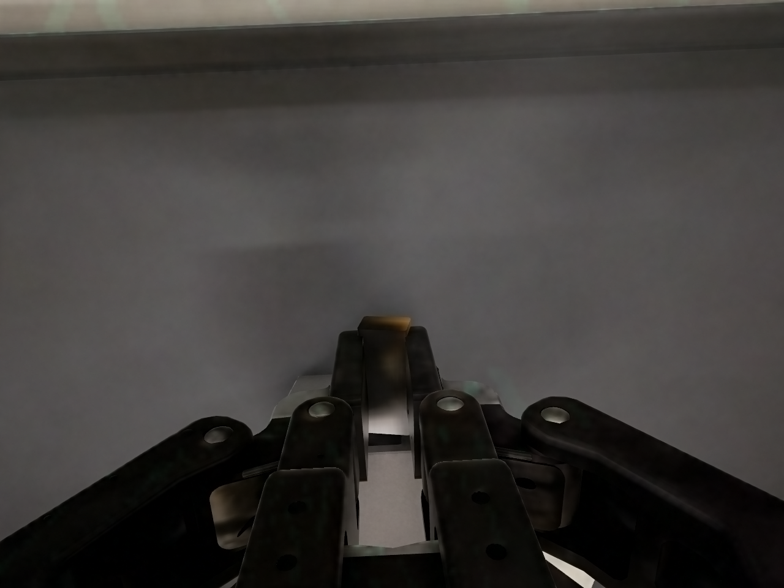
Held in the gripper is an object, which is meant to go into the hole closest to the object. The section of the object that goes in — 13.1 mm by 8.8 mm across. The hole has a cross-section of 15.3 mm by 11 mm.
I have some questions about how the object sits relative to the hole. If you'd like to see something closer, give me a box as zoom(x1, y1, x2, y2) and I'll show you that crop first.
zoom(310, 270, 520, 480)
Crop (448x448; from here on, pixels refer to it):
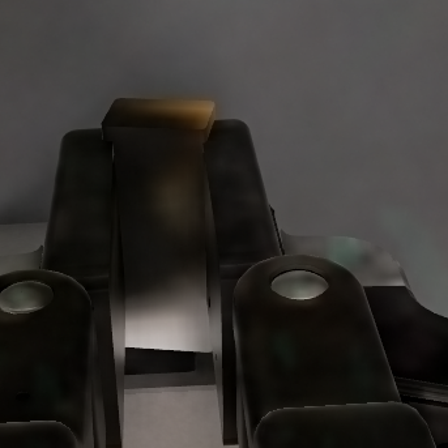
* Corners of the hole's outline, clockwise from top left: (88, 342), (195, 337), (197, 371), (82, 377)
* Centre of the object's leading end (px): (170, 330)
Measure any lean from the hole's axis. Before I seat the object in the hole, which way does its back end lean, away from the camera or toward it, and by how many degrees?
Toward the camera, by 11.1 degrees.
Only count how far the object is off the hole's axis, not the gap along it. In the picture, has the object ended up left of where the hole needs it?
No
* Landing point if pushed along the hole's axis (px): (171, 363)
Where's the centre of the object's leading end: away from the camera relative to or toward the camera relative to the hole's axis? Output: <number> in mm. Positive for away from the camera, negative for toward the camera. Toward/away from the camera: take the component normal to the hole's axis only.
-2.7
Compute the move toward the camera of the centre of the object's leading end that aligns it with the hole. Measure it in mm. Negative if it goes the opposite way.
-2.7
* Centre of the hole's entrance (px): (140, 356)
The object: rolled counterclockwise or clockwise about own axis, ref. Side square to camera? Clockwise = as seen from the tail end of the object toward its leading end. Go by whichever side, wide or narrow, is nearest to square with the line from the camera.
Clockwise
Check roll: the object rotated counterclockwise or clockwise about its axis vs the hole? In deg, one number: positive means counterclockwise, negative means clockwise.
-10.4
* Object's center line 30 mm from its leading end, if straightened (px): (158, 112)
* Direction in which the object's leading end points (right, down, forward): [0.04, 0.94, 0.35]
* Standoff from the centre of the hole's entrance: 4.7 mm
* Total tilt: 11.1°
